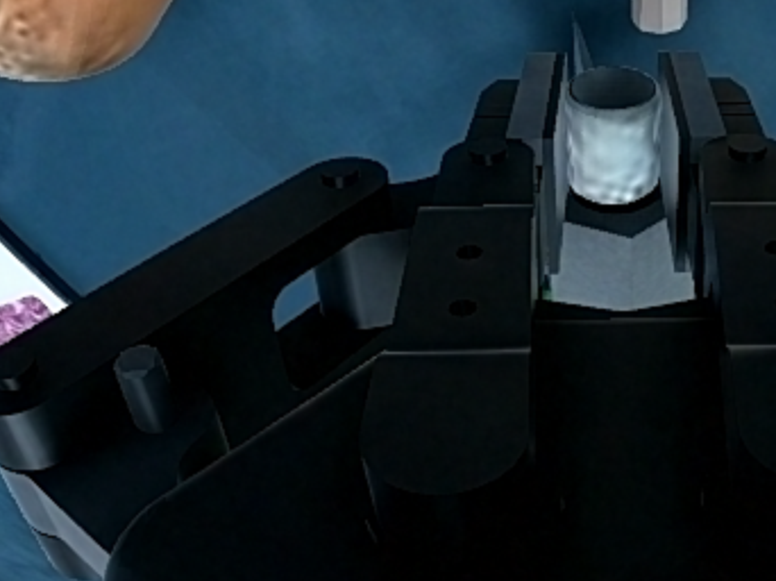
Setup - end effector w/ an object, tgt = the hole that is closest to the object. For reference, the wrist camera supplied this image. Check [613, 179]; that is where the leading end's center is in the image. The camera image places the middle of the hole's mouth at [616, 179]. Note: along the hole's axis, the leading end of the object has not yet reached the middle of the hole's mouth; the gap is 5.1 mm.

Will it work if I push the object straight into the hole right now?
Not yet. Swing the object's rear end 3 deg towards the camera, pivoting on its leading end. Move the object 5.9 mm away from the camera. Then slide it straight in.
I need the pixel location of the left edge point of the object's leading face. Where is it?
[566, 179]
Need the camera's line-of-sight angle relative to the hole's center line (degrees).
49 deg
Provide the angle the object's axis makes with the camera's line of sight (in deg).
52 deg
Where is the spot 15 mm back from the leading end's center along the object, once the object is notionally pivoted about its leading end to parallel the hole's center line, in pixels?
[611, 111]
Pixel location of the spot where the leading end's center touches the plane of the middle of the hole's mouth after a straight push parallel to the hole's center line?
[613, 200]
